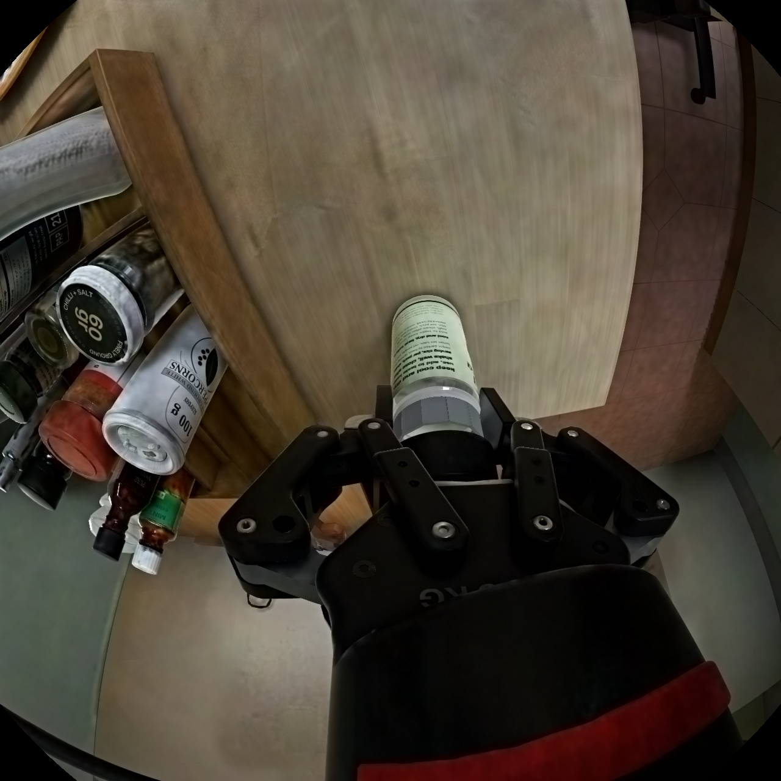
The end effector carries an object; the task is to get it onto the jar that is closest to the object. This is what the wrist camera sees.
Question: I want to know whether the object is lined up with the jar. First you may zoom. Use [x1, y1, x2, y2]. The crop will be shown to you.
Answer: [330, 360, 510, 540]
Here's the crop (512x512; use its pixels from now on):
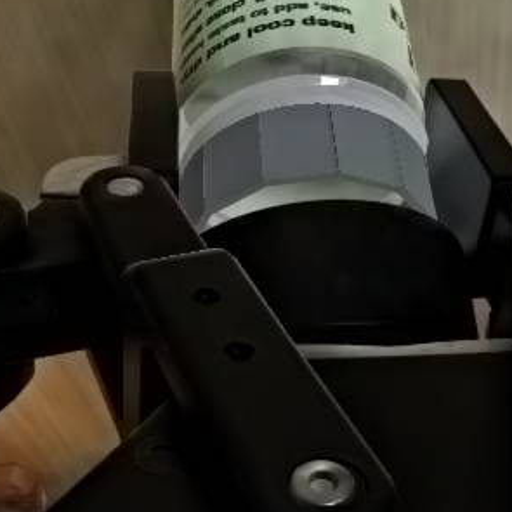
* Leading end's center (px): (312, 283)
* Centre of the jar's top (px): (311, 258)
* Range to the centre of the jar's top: 16.1 cm
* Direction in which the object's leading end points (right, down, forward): [-0.01, -0.76, 0.65]
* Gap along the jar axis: 6 mm
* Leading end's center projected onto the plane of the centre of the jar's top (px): (309, 251)
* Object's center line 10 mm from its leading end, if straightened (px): (317, 337)
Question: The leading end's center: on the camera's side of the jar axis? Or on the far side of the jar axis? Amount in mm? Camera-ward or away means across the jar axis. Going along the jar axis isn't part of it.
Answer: Camera's side, 2 mm
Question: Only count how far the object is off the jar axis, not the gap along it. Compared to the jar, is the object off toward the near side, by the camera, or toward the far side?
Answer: Toward the near side, 2 mm.
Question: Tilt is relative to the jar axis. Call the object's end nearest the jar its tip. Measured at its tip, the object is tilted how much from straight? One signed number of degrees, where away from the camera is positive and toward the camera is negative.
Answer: -6°
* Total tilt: 6°
